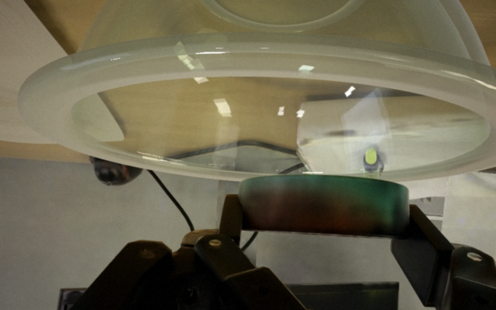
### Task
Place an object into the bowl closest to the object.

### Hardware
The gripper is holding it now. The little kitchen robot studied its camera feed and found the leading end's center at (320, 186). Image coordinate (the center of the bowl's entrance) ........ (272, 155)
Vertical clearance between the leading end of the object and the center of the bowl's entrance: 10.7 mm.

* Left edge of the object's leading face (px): (239, 183)
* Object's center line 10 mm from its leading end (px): (320, 211)
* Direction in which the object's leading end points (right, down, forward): [0.06, -0.98, 0.20]
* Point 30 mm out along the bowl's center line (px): (268, 232)
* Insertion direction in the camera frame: [0.06, -0.98, 0.20]
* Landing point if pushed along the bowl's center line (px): (321, 160)

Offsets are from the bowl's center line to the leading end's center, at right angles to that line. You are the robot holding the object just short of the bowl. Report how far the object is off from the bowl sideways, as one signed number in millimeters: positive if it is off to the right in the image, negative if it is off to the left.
+19.5 mm

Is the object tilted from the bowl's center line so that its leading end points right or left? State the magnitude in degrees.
0 deg

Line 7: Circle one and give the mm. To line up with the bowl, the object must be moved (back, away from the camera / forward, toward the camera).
Forward, toward the camera, 6.5 mm
